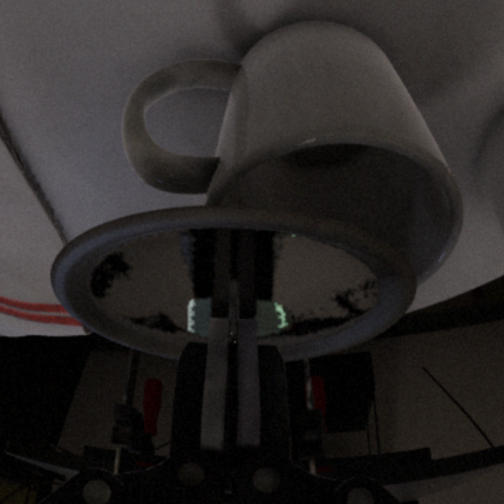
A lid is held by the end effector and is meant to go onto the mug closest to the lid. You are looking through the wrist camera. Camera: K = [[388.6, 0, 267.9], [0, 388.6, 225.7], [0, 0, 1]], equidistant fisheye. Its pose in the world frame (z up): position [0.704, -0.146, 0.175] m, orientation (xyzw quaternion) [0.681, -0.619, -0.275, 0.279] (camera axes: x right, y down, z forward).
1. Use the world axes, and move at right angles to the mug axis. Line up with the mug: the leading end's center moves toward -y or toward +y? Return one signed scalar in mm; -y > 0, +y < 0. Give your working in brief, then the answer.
Move to the right ≈ 30.0 mm, along [0.12, -0.99, 0.00]
Move further from the camera ≈ -2.1 mm, along [-0.99, -0.12, 0.00]
y: 30.0 × -0.99 + -2.1 × -0.12 = -29.4 mm
=> 29.4
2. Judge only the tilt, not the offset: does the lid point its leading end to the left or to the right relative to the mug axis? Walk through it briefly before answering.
Leading end at [233, 307]
10 mm back along its center line: [232, 341]
If it were straight, that would be at [230, 339]
The difference has a component of 1.6 px to the right
At about 3.72 px/mm, that's 1.6 / 3.72 = 0.4 mm
Its tail end leans asin(0.4 / 10) = 2° that way, so its leading end points to the left
=> Left
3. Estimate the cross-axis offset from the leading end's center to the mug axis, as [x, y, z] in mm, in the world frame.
[5.6, -29.5, 0.0]
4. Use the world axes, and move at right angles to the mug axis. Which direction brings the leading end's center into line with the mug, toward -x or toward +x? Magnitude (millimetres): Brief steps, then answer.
Move to the right ≈ 30.0 mm, along [0.12, -0.99, 0.00]
Move further from the camera ≈ -2.1 mm, along [-0.99, -0.12, 0.00]
x: 30.0 × 0.12 + -2.1 × -0.99 = 5.7 mm
=> +x, 5.7 mm
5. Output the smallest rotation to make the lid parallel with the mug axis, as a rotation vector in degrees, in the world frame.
[-4, 9, 0]
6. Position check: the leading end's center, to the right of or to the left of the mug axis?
Left
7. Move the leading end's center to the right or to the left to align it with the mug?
Right
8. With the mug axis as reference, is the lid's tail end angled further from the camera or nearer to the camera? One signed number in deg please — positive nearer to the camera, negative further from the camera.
-9
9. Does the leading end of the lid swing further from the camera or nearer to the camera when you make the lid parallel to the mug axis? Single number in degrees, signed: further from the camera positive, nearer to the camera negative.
9
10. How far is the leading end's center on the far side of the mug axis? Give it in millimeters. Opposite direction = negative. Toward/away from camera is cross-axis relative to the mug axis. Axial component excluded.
2.1
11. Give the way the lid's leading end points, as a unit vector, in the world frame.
[0.16, 0.06, -0.99]
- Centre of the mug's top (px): [335, 246]
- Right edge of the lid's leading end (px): [383, 300]
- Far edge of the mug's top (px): [325, 316]
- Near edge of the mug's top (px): [349, 131]
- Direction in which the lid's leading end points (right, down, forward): [-0.02, -0.82, 0.57]
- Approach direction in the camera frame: [0.03, -0.72, 0.69]
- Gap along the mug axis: 20.6 mm
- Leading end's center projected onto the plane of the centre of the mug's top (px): [238, 251]
